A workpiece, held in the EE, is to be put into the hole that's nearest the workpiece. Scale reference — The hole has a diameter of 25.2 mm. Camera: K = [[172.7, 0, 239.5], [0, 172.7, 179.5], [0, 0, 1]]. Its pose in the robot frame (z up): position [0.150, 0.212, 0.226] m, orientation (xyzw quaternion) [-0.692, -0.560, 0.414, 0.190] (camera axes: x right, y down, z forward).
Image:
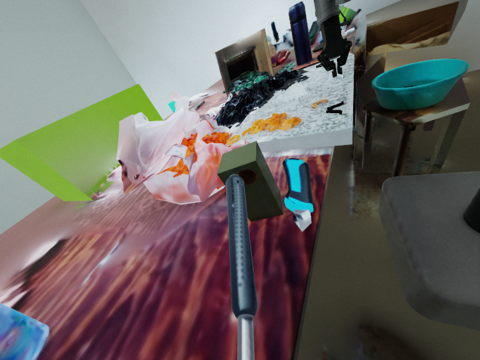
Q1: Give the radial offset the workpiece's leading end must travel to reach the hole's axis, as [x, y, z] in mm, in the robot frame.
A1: [1.9, 14.8, -5.5]
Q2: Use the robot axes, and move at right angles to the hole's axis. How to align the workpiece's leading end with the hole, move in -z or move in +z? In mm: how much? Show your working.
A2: Move right ≈ 15.8 mm, along [0.11, 0.89, -0.45]
Move away from the camera ≈ -1.8 mm, along [-0.06, -0.44, -0.89]
z: 15.8 × -0.45 + -1.8 × -0.89 = -5.5 mm
Answer: 5.5 mm -z
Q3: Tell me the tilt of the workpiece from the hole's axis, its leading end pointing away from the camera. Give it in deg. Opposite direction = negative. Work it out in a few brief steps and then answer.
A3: If it were straight, the workpiece would be seen about 41° from end-on
It's seen about 37° from end-on
Its rear end leans 41 - 37 = 4° towards the camera, so its leading end points away from the camera
Answer: 4
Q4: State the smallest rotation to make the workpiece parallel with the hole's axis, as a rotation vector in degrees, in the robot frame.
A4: [0, 0, -8]
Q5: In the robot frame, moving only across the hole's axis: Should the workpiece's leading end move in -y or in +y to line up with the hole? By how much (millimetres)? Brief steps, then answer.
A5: Move right ≈ 15.8 mm, along [0.11, 0.89, -0.45]
Move away from the camera ≈ -1.8 mm, along [-0.06, -0.44, -0.89]
y: 15.8 × 0.89 + -1.8 × -0.44 = 14.9 mm
Answer: 14.9 mm +y
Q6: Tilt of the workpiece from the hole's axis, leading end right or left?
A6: left
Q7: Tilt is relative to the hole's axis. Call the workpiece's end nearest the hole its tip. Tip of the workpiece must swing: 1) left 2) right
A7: 2
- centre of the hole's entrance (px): (247, 177)
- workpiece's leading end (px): (234, 178)
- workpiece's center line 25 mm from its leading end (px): (235, 191)
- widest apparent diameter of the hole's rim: 19 px
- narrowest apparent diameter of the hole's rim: 15 px
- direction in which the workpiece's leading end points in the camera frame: [-0.05, -0.61, 0.79]
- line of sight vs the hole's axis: 40°
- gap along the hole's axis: 3.4 mm
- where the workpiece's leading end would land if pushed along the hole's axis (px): (234, 176)
